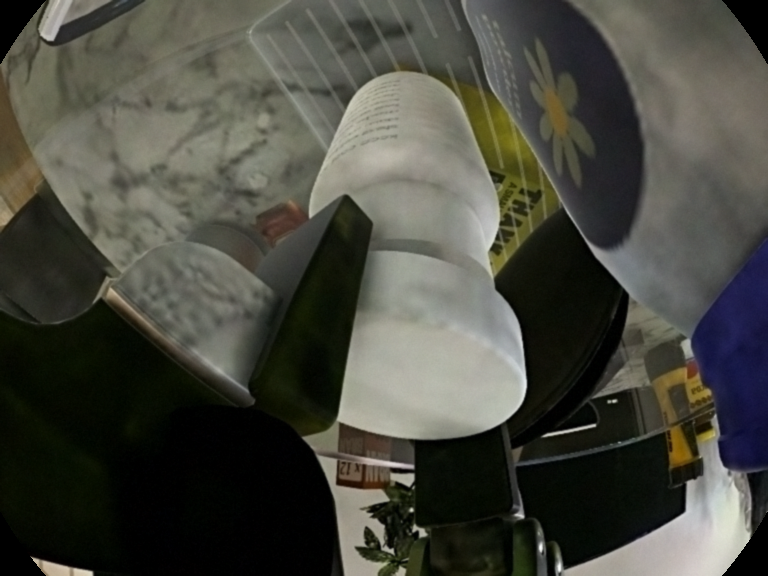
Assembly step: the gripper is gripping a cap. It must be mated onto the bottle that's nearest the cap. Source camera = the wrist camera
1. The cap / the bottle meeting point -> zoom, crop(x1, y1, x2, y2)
crop(180, 60, 590, 470)
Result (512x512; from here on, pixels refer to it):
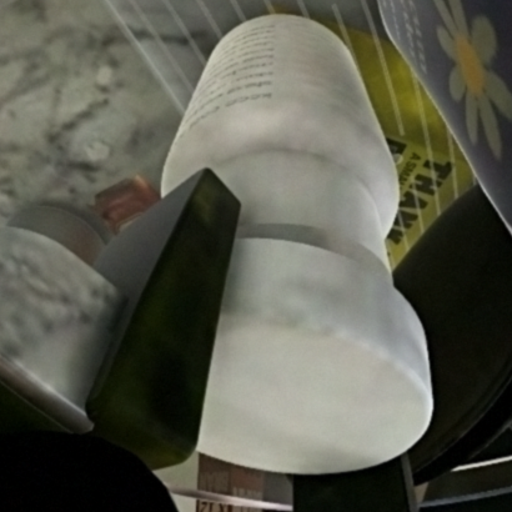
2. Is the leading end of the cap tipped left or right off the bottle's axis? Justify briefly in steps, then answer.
Leading end at [275, 357]
10 mm back along its center line: [263, 412]
If it were straight, that would be at [272, 417]
The difference has a component of 9.4 px left
At about 6.91 px/mm, that's 9.4 / 6.91 = 1.4 mm
Its back end leans asin(1.4 / 10) = 8° that way, so its leading end points right
So: Right
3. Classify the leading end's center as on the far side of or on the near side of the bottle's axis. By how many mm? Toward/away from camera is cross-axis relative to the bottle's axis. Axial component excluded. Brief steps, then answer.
Leading end at [275, 357], bottle at [278, 304]
Gap along the axis ≈ 11.0 mm
Pushed straight on, it lands at [277, 298]
Its miss has a component of 6.0 px to the near side
Scale that way ≈ 3.11 px/mm
Offset = 6.0 / 3.11 = 1.9 mm
So: Near side, 1.9 mm
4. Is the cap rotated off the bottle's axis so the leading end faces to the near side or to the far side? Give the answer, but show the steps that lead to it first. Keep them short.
Leading end at [275, 357]
10 mm back along its center line: [263, 412]
If it were straight, that would be at [272, 417]
The difference has a component of 3.3 px to the near side
At about 1.86 px/mm, that's 3.3 / 1.86 = 1.8 mm
Its back end leans asin(1.8 / 10) = 10° that way, so its leading end points to the far side
So: Far side
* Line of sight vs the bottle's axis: 58°
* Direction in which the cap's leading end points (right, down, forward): [0.20, -0.69, 0.70]
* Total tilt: 13°
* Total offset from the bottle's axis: 1.9 mm
